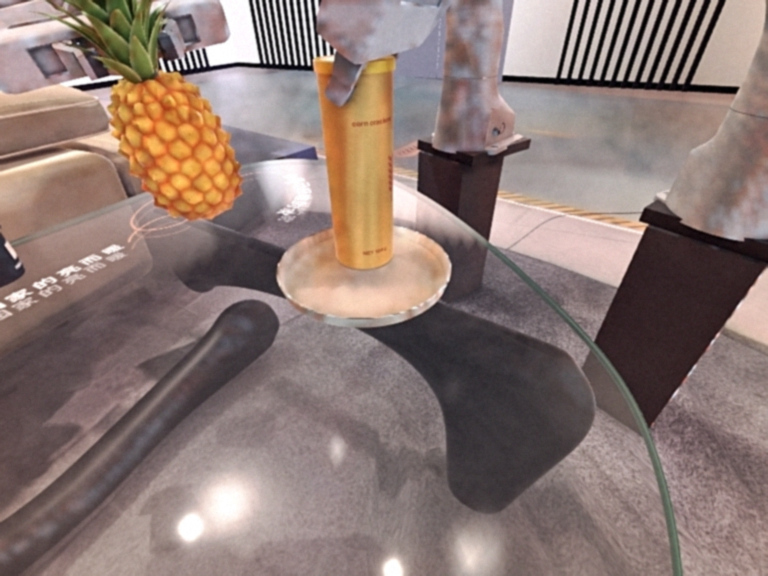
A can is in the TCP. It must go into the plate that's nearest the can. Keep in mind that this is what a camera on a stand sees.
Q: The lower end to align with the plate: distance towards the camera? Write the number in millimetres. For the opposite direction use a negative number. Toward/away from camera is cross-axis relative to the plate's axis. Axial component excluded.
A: 14.0

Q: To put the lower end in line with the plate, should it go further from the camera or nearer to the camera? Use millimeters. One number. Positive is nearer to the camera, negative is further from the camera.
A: 14.0

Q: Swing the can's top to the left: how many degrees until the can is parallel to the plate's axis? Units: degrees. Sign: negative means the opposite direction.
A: 0

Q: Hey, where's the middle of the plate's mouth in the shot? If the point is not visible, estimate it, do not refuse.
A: (363, 262)

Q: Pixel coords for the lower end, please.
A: (365, 255)

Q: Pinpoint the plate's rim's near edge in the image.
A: (366, 317)

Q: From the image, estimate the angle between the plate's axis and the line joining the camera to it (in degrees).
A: 58°

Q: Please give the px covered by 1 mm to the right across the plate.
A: 0.9

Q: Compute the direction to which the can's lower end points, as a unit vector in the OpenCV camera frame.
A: [0.02, 0.81, 0.59]

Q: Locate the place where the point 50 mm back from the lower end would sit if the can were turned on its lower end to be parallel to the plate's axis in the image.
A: (362, 216)

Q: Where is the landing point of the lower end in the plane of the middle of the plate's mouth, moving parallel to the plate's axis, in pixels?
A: (365, 255)
